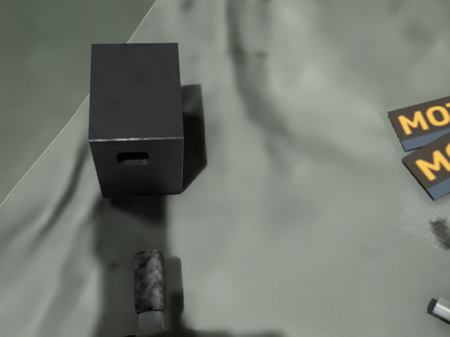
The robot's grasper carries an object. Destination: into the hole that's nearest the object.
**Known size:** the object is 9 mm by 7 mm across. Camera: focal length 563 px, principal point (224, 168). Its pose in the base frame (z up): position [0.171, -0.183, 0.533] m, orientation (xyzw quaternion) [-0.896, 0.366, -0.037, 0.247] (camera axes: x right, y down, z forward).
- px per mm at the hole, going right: 3.0

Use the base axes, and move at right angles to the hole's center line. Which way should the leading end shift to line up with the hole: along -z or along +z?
+z
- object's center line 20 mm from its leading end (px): (151, 314)

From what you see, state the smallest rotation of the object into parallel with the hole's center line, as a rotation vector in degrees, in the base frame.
[0, 0, 0]
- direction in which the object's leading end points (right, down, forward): [-0.09, -0.87, 0.49]

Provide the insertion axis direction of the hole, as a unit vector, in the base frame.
[0.61, 0.79, 0.00]

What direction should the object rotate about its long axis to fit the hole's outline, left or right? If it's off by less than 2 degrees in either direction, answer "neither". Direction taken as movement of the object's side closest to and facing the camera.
right

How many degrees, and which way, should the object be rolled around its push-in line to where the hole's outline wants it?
14° clockwise.
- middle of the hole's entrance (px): (133, 158)

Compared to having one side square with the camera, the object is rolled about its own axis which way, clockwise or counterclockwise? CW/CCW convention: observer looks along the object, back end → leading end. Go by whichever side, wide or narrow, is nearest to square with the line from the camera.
counterclockwise
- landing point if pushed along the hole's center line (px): (147, 167)
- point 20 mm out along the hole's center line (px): (133, 213)
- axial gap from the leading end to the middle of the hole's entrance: 31 mm

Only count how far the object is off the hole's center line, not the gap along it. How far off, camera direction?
6 mm too far from the camera.

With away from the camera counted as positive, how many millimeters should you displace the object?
-6 mm

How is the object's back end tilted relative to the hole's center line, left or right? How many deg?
0 degrees
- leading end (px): (149, 252)
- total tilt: 1 degree
